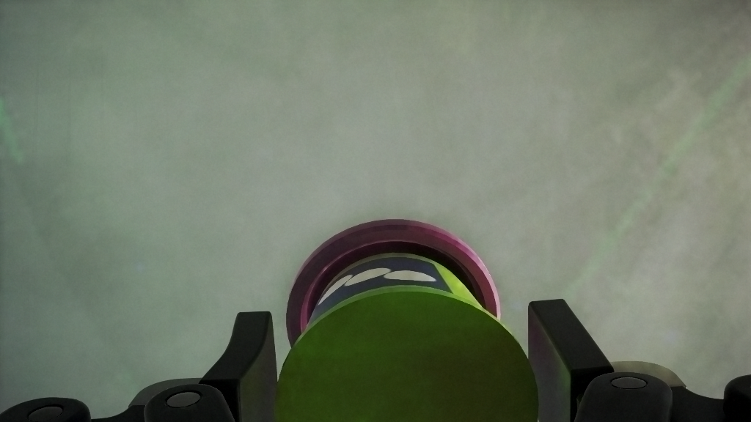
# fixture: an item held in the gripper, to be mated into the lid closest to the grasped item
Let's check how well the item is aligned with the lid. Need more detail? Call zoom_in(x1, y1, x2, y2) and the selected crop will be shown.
zoom_in(260, 62, 620, 422)
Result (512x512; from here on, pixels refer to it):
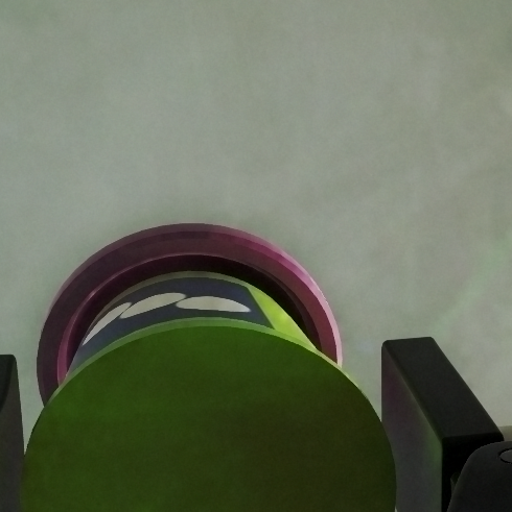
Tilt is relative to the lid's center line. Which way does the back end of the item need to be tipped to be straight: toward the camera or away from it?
The back end needs to be tipped away from the camera.
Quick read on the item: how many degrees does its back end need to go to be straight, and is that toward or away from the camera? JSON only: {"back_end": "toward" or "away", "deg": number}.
{"back_end": "away", "deg": 5}
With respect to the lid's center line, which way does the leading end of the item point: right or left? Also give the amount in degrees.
Right, 1°
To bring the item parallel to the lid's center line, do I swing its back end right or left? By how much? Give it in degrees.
Right, 1°
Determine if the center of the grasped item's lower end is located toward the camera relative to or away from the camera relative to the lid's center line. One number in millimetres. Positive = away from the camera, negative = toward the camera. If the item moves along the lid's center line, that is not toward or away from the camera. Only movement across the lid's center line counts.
-0.8
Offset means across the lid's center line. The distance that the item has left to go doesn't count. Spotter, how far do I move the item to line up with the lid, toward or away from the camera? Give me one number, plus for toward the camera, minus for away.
-0.8 mm
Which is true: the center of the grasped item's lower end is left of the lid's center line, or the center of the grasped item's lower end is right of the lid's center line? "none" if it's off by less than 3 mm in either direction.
none
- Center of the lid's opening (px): [189, 370]
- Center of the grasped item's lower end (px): [191, 372]
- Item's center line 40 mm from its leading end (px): [193, 477]
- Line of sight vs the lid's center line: 24°
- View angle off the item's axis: 20°
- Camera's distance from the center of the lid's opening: 20.1 cm
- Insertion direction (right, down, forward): [-0.01, -0.29, 0.96]
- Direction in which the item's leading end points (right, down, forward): [0.01, -0.21, 0.98]
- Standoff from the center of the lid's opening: 2.8 mm
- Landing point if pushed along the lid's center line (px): [190, 365]
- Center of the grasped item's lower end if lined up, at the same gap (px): [190, 377]
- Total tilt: 5°
